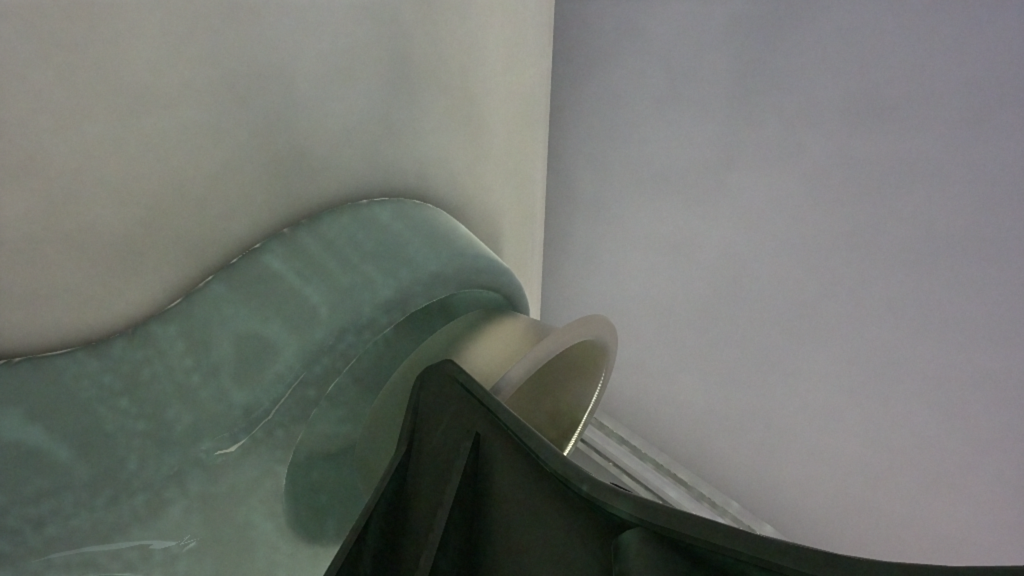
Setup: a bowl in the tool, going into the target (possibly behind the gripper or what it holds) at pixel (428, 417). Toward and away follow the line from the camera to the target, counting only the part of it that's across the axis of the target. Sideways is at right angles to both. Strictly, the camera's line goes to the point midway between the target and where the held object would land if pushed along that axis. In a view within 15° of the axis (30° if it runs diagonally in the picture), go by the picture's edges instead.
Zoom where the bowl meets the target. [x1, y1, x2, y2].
[200, 36, 740, 576]
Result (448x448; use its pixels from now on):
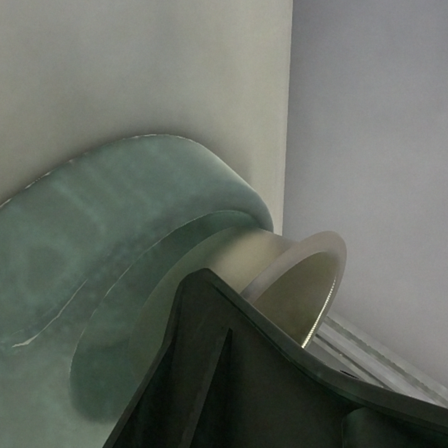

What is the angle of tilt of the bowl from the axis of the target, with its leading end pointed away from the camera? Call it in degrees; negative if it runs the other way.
-1.1

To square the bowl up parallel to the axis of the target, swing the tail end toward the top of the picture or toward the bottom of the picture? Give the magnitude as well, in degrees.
Up, 1.1 degrees
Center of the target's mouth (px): (189, 316)
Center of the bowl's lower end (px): (206, 301)
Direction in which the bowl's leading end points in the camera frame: [-0.74, -0.47, 0.49]
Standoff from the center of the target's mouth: 2.3 mm
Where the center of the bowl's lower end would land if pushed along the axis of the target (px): (203, 298)
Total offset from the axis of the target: 11.4 mm
